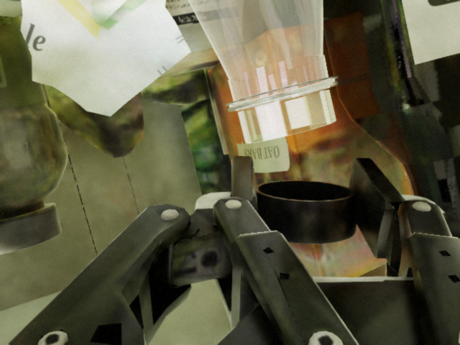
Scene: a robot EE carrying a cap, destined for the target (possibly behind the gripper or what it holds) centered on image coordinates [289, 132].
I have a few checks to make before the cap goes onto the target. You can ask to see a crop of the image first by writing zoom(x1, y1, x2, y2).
zoom(170, 80, 360, 270)
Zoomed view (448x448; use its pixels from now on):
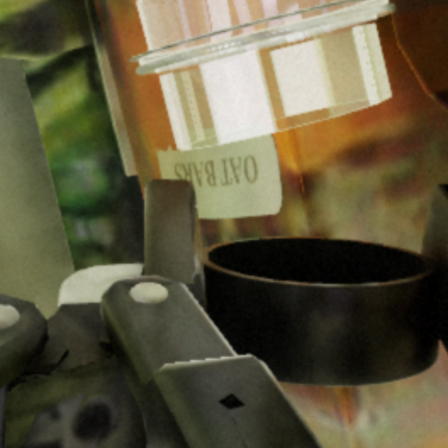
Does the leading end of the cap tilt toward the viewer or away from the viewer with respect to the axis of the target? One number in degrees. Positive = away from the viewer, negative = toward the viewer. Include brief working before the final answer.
Leading end at (315, 256)
10 mm back along its center line: (314, 316)
If it were straight, that would be at (329, 316)
The difference has a component of 0.5 px away from the viewer
At about 1.53 px/mm, that's 0.5 / 1.53 = 0.3 mm
Its rear end leans asin(0.3 / 10) = 2° that way, so its leading end points toward the viewer
=> -2
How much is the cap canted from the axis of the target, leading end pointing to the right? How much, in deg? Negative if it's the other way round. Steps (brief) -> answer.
Leading end at (315, 256)
10 mm back along its center line: (314, 316)
If it were straight, that would be at (329, 316)
The difference has a component of 14.9 px to the left
At about 6.24 px/mm, that's 14.9 / 6.24 = 2.4 mm
Its rear end leans asin(2.4 / 10) = 14° that way, so its leading end points to the right
=> +14
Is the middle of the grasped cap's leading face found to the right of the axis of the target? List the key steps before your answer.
Leading end at (315, 256), target at (282, 124)
Gap along the axis ≈ 22.3 mm
Pushed straight on, it lands at (285, 122)
Its miss has a component of 4.0 px to the right
Scale that way ≈ 6.5 px/mm
Offset = 4.0 / 6.5 = 0.6 mm
=> Yes
